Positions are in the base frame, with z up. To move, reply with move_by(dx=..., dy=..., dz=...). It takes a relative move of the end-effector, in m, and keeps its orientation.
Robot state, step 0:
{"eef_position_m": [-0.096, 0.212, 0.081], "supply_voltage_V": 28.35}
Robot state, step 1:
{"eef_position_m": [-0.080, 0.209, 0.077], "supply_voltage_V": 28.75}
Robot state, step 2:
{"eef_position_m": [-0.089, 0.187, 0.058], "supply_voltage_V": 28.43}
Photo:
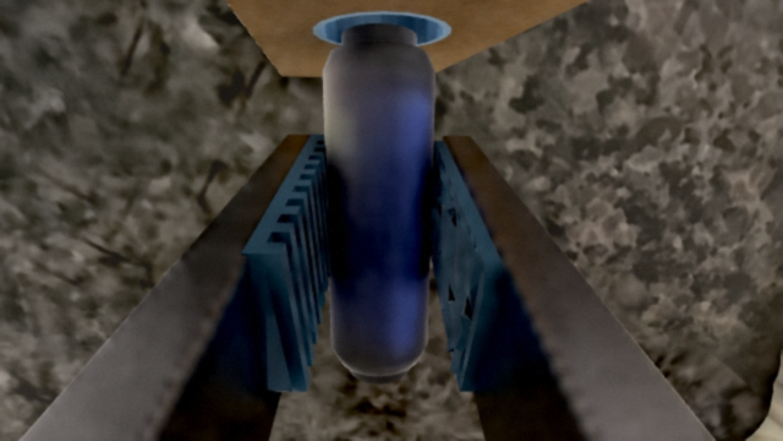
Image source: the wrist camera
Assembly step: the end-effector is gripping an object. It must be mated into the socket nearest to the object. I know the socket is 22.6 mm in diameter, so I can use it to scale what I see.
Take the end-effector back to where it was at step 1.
move_by(dx=0.009, dy=0.022, dz=0.019)
